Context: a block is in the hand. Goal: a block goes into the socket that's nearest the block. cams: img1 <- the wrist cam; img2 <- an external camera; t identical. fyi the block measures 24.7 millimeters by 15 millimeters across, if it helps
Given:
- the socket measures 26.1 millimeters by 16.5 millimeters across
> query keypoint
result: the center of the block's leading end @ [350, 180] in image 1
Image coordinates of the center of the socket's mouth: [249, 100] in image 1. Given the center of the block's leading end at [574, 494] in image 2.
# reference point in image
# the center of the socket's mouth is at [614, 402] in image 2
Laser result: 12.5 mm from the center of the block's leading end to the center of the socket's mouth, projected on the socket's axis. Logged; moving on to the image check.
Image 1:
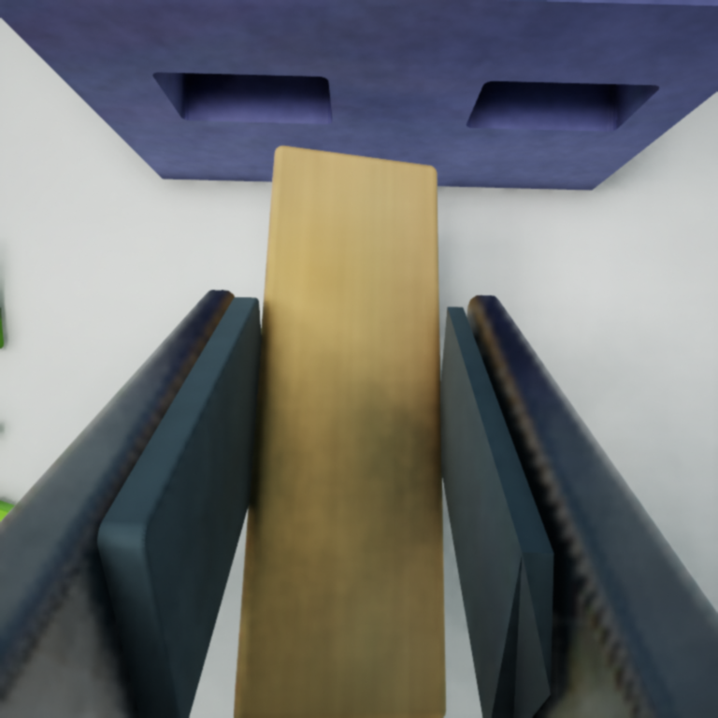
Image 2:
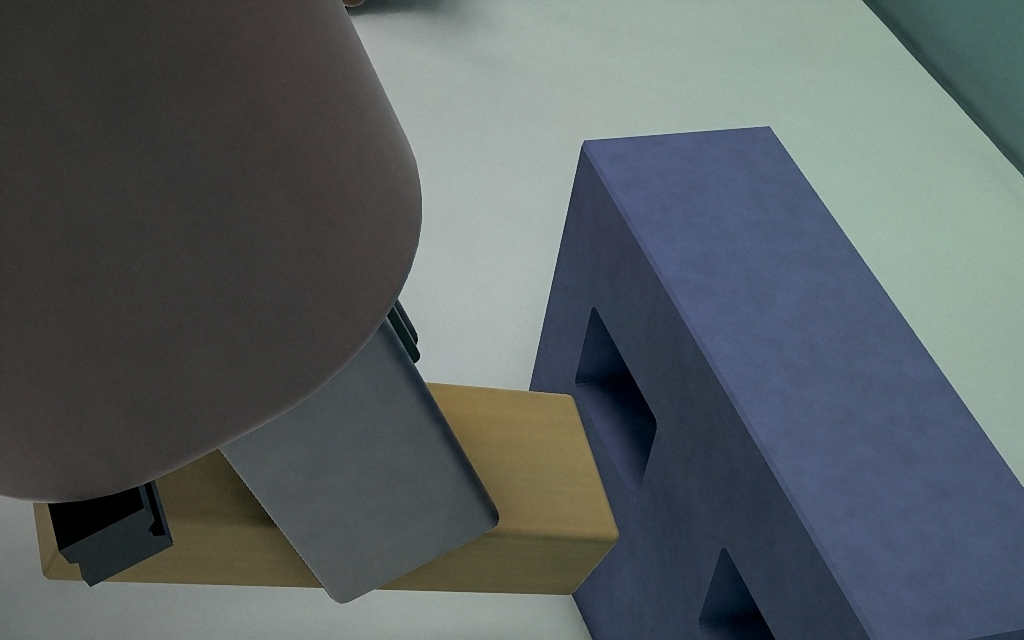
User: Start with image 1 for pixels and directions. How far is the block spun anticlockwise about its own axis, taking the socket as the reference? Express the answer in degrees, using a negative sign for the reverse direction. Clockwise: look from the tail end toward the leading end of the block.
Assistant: -10
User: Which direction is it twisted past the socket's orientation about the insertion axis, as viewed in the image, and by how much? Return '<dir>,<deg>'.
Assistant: clockwise,10
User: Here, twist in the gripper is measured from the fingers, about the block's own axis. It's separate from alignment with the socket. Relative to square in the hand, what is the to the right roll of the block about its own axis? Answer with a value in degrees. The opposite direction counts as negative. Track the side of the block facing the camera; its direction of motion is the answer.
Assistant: 11
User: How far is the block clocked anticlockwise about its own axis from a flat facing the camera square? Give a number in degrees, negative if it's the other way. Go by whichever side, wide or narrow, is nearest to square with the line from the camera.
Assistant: -9
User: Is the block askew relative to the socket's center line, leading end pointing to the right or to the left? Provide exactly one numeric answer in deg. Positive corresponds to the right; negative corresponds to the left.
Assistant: 1
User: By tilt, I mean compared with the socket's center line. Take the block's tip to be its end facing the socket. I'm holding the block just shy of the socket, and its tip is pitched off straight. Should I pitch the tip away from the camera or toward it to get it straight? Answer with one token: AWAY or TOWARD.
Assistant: TOWARD
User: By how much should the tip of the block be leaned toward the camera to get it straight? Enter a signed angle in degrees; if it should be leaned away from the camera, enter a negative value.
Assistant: 15°
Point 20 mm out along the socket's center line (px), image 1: [245, 224]
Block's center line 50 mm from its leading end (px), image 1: [340, 501]
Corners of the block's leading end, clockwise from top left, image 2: [575, 391], [624, 538], [573, 599], [527, 453]
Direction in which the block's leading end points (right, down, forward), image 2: [0.86, 0.09, 0.50]
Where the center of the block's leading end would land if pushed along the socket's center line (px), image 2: [655, 482]
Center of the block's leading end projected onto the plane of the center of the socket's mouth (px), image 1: [352, 103]
